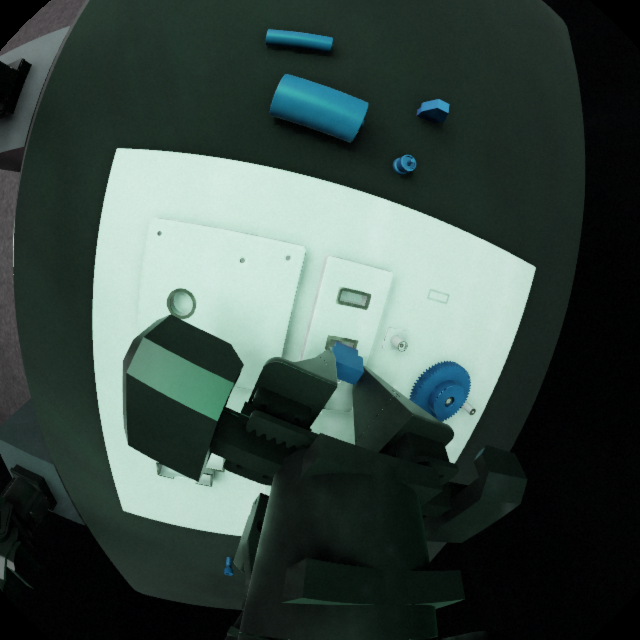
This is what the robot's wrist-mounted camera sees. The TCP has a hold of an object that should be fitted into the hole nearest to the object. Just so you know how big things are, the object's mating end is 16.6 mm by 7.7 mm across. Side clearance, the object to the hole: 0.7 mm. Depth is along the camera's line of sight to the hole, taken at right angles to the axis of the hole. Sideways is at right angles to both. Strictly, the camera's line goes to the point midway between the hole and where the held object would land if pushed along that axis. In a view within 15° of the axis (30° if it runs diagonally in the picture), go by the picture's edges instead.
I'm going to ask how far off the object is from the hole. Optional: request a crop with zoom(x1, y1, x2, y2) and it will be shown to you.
zoom(300, 310, 400, 410)
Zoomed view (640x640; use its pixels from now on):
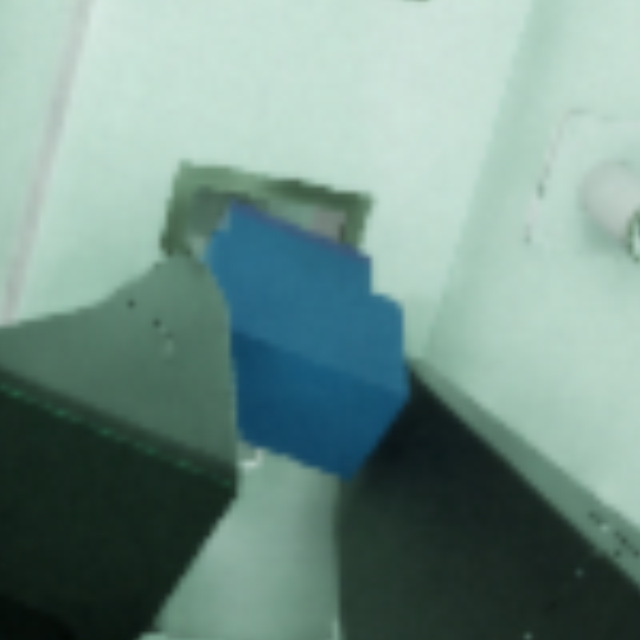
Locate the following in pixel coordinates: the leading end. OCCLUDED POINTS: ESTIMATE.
[287, 255]
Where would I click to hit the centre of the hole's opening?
[260, 239]
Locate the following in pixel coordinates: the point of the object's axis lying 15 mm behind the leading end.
[285, 334]
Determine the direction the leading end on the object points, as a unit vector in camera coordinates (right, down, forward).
[0.09, -0.44, 0.89]
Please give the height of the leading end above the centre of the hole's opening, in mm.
12.1
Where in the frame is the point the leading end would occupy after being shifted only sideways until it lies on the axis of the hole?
[285, 281]
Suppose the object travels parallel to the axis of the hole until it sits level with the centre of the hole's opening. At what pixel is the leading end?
[262, 215]
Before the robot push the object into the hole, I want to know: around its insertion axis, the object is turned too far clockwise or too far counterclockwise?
Too far clockwise
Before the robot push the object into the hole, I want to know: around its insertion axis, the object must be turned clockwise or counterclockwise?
Counterclockwise
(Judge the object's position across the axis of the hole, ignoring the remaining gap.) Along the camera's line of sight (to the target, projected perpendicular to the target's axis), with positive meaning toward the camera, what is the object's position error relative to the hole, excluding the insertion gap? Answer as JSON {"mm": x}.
{"mm": 2.5}
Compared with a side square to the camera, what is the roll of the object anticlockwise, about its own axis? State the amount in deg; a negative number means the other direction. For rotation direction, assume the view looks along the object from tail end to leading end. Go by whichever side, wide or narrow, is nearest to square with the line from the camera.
-24
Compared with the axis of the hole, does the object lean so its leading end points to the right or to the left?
Right
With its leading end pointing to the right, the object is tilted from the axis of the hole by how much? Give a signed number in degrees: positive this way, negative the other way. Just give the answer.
+17
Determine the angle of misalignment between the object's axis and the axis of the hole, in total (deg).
17
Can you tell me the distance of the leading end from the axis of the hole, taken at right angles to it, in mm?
3.0
